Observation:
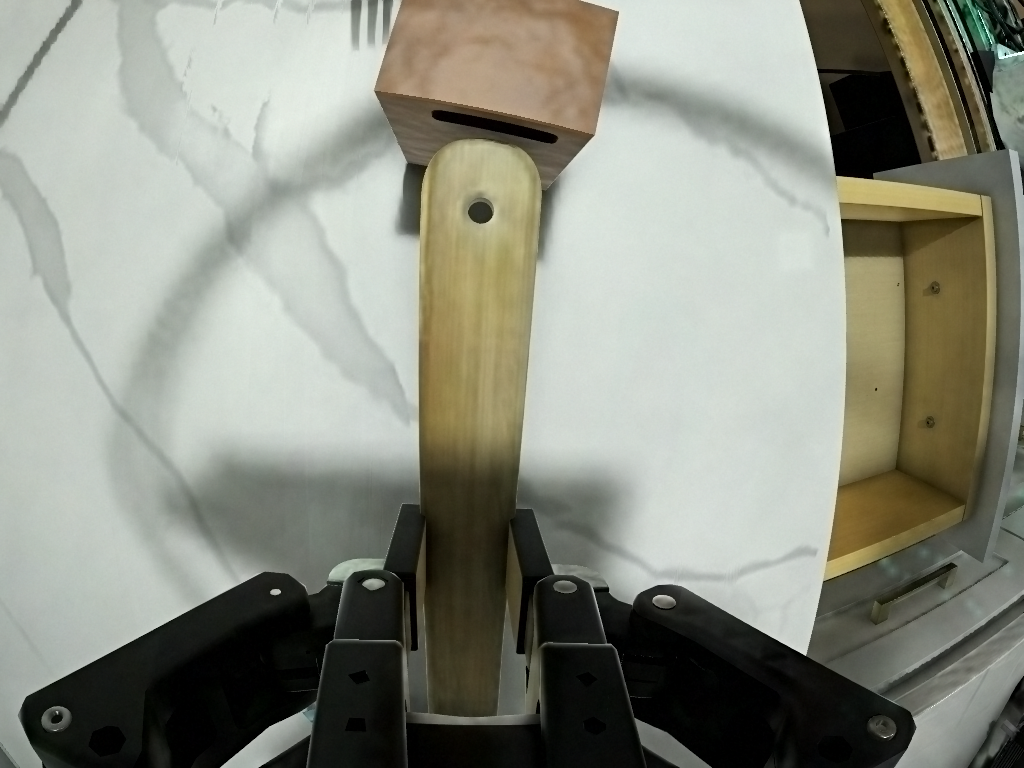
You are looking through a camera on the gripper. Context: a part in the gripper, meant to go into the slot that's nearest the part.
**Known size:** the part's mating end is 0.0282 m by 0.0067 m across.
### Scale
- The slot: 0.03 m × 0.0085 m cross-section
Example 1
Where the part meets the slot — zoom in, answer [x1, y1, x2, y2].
[240, 90, 730, 580]
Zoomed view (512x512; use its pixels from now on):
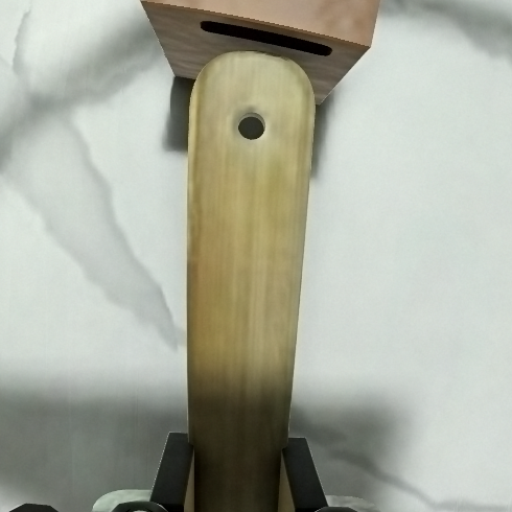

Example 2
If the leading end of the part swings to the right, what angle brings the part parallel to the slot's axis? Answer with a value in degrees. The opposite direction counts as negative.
8

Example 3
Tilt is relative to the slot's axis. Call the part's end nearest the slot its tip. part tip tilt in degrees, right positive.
-8

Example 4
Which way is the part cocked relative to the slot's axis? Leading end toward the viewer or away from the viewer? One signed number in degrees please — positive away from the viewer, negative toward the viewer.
-1

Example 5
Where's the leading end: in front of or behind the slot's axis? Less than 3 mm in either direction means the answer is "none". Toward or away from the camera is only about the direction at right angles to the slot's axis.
Behind

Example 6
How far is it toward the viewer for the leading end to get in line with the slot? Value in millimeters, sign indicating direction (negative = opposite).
4

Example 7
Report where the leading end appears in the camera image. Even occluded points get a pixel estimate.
[256, 52]

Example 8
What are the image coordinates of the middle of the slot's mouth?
[266, 37]

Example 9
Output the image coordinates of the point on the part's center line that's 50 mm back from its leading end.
[242, 267]

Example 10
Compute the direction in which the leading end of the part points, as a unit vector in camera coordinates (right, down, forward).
[0.06, -0.98, -0.20]

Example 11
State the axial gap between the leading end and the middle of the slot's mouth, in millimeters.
3 mm

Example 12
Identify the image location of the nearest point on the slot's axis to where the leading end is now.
[263, 49]

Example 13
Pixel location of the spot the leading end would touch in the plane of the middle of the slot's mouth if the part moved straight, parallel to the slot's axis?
[258, 41]
